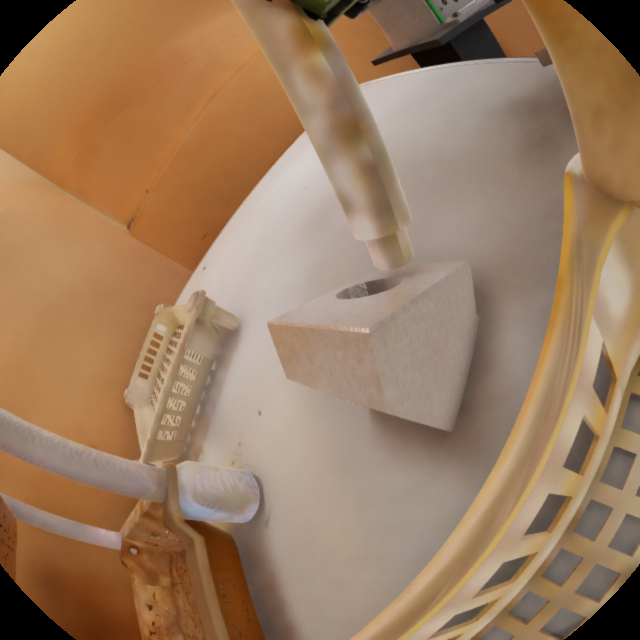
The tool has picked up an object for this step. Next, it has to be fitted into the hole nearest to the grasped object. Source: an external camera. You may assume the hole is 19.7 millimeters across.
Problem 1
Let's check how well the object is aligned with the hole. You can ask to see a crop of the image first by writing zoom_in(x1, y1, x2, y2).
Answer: zoom_in(280, 50, 550, 320)
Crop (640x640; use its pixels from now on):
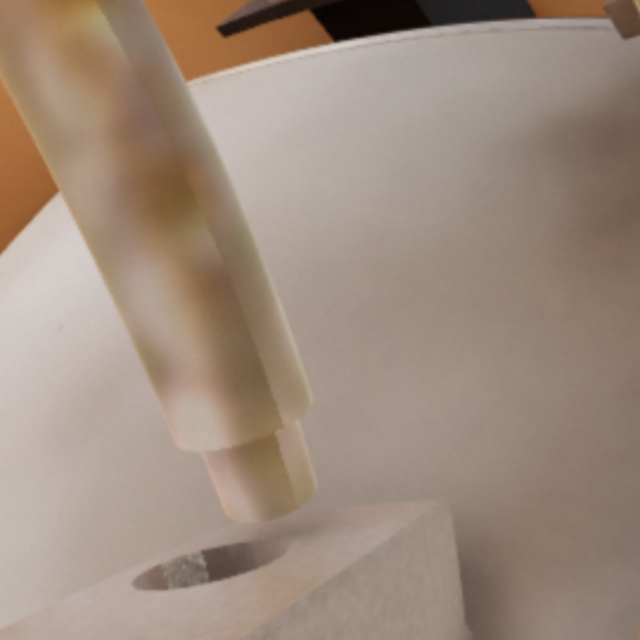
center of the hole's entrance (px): (209,563)
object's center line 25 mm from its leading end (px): (208,327)
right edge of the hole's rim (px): (289,545)
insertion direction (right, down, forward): [0.28, 0.92, 0.27]
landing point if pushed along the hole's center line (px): (278,529)

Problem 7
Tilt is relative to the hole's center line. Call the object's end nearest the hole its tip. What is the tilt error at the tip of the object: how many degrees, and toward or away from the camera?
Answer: 17° away from the camera

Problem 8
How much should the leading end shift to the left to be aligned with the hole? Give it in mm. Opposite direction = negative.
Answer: 9.9

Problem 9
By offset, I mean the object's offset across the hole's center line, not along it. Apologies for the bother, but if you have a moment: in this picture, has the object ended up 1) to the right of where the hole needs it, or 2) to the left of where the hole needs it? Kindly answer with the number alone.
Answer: 1

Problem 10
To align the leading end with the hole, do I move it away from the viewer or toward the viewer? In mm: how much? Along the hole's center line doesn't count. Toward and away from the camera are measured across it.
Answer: 12.2 mm toward

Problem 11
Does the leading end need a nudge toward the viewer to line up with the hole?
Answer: yes

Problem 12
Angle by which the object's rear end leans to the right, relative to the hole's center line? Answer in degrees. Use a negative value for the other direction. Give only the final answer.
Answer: -6

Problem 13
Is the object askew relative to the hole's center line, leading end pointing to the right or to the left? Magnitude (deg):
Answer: 6° right
